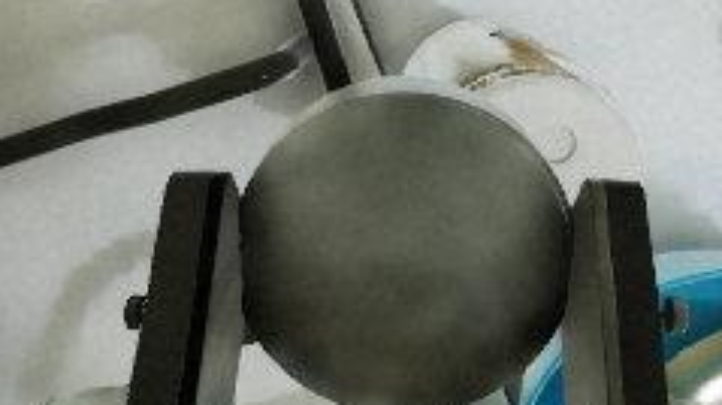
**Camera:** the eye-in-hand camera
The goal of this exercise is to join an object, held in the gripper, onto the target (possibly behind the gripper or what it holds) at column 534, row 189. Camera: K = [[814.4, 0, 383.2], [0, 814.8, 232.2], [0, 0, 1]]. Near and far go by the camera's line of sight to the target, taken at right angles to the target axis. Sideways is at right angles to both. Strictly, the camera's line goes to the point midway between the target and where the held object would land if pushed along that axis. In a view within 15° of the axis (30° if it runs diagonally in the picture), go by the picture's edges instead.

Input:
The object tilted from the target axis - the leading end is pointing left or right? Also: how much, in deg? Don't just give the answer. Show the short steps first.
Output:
Leading end at [402, 232]
10 mm back along its center line: [403, 257]
If it were straight, that would be at [404, 257]
The difference has a component of 1.4 px left
At about 7.51 px/mm, that's 1.4 / 7.51 = 0.2 mm
Its rear end leans asin(0.2 / 10) = 1° that way, so its leading end points right
Final answer: right, 1°
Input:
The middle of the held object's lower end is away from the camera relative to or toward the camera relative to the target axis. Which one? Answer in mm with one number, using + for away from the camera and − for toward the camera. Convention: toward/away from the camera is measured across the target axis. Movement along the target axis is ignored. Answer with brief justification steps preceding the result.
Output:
Leading end at [402, 232], target at [534, 189]
Gap along the axis ≈ 25.4 mm
Pushed straight on, it lands at [398, 183]
Its miss has a component of 53.1 px toward the camera
Scale that way ≈ 5.5 px/mm
Offset = 53.1 / 5.5 = 9.7 mm
Final answer: -9.7
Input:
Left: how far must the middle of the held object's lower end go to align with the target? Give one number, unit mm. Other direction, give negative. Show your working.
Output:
Leading end at [402, 232], target at [534, 189]
Gap along the axis ≈ 25.4 mm
Pushed straight on, it lands at [398, 183]
Its miss has a component of 126.1 px left
Scale that way ≈ 5.79 px/mm
Offset = 126.1 / 5.79 = 21.8 mm
Final answer: -21.8
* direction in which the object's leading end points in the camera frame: [0.01, -0.33, 0.94]
